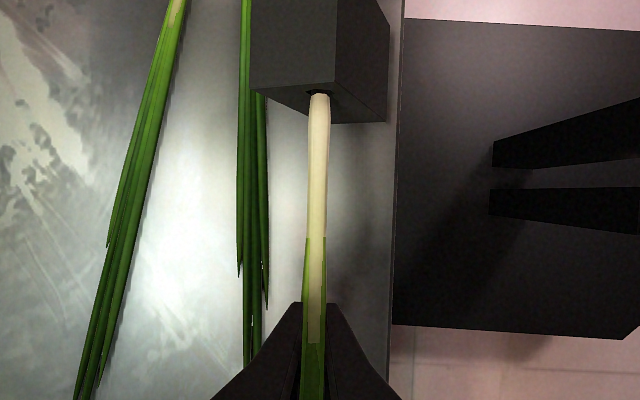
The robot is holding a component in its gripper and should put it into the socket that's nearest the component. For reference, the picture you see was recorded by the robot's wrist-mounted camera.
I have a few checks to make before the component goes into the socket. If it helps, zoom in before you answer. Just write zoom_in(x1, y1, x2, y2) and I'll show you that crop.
zoom_in(270, 50, 370, 150)
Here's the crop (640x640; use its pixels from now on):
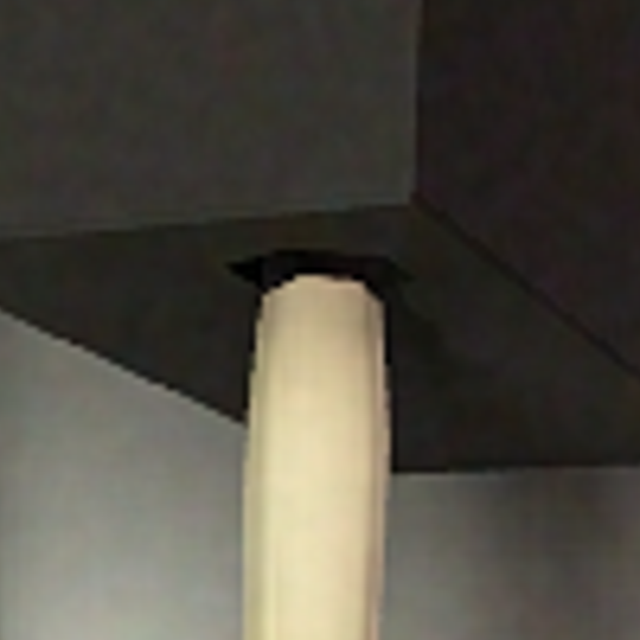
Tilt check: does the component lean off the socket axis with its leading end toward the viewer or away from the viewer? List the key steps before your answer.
If it were straight, the component would be seen about 75° from end-on
It's seen about 64° from end-on
Its rear end leans 75 - 64 = 11° toward the viewer, so its leading end points away from the viewer
Answer: Away
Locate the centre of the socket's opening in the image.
[321, 273]
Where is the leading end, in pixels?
[322, 278]
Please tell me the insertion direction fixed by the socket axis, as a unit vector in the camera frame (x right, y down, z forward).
[0.04, -1.00, -0.02]
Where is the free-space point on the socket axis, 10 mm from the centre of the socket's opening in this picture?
[314, 472]
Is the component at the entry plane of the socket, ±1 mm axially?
Yes
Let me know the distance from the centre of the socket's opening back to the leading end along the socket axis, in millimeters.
0.2 mm
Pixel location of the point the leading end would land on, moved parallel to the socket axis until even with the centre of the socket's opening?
[322, 273]
